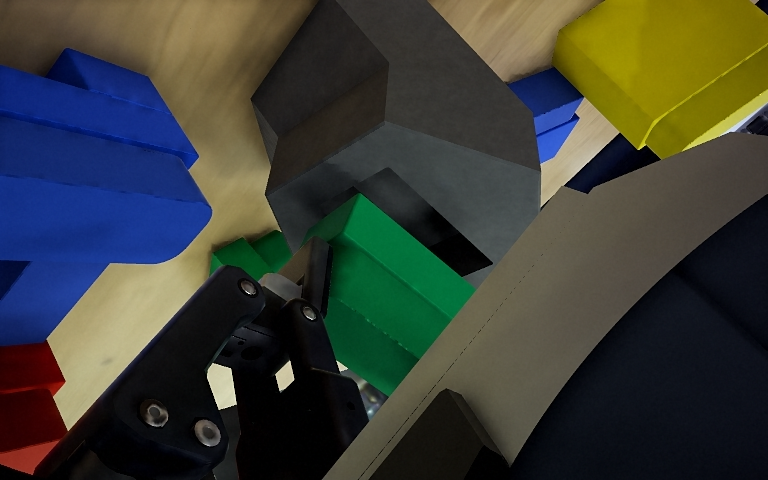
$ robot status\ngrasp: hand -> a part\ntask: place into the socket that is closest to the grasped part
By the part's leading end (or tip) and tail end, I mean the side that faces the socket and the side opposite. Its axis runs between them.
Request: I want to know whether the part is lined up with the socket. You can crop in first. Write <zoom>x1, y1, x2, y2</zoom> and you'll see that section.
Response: <zoom>260, 30, 630, 400</zoom>
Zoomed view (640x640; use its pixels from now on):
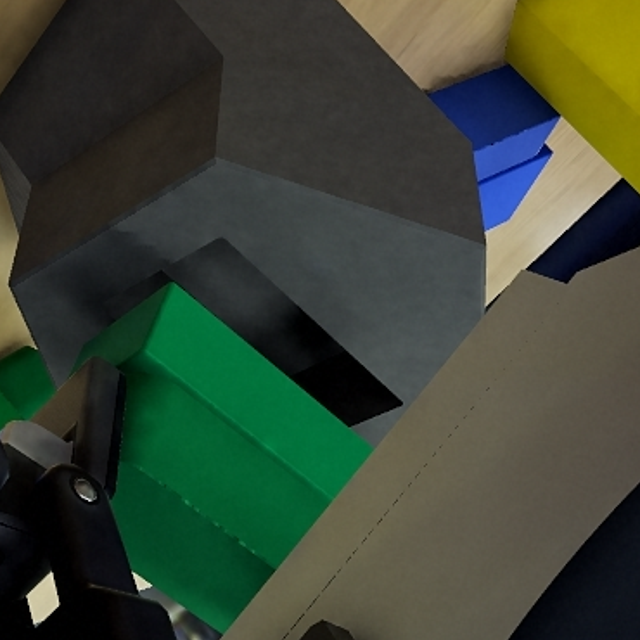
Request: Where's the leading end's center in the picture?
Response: (238, 405)
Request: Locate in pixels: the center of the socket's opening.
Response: (257, 357)
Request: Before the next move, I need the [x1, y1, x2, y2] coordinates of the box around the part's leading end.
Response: [81, 279, 394, 510]
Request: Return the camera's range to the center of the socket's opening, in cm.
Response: 23.9 cm
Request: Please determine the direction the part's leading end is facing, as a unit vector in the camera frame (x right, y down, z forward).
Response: [0.25, -0.70, 0.66]
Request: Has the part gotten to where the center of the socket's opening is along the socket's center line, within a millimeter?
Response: No
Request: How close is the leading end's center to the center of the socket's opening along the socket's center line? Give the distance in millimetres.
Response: 13.5 mm
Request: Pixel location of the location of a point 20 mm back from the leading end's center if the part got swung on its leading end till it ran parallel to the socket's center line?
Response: (234, 485)
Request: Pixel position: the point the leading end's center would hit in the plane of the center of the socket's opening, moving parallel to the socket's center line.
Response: (241, 356)
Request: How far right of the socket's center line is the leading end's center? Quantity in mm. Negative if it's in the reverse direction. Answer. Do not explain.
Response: -3.7
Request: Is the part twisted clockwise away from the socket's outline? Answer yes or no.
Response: No
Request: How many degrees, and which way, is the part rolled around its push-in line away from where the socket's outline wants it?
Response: 10° counterclockwise.
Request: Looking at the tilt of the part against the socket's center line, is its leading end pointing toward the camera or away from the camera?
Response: Away
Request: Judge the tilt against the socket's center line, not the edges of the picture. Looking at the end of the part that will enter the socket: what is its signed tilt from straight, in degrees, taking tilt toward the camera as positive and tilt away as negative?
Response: -4°
